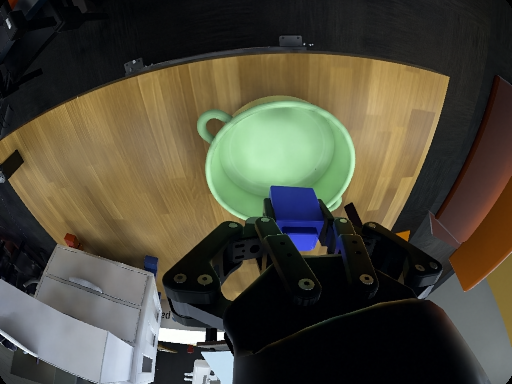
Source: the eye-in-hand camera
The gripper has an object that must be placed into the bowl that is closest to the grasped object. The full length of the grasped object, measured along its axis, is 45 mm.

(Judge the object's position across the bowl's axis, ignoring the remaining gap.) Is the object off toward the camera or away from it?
toward

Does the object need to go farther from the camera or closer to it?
Farther from the camera, by 7.5 mm.

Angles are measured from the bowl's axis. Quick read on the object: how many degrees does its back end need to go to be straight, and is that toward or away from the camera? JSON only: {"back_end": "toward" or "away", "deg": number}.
{"back_end": "away", "deg": 5}

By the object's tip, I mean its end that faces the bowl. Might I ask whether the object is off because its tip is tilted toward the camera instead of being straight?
No

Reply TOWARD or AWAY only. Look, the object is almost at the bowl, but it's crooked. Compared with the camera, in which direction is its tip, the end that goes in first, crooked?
AWAY
